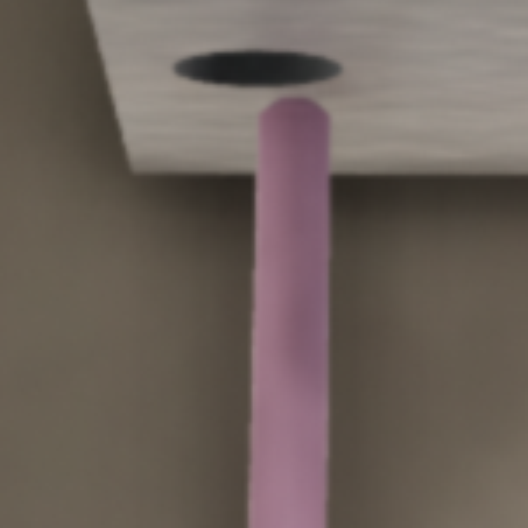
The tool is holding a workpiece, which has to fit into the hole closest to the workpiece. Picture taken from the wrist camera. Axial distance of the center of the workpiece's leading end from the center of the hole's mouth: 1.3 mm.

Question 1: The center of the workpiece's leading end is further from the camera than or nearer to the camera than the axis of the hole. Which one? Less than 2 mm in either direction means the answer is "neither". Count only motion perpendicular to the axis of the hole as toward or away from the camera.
Further

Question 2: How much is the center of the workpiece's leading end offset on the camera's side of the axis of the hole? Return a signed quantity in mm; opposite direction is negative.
-4.3

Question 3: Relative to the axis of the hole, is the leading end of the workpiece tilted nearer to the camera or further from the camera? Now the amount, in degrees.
10 degrees further

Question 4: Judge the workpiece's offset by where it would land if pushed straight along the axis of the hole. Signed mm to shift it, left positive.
2.2 mm

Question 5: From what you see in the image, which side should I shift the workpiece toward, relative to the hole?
The left

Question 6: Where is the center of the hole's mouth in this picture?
(257, 69)

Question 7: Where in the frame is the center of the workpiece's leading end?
(294, 105)

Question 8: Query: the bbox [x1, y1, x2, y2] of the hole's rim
[173, 50, 342, 86]

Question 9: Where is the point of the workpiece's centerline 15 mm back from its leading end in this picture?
(290, 345)

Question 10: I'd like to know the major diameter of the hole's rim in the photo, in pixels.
170

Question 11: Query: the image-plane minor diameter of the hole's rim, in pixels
36

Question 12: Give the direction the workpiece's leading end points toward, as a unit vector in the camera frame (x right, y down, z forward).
[0.00, -0.88, 0.48]

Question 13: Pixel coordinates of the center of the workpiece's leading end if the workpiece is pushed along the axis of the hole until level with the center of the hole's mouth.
(294, 84)
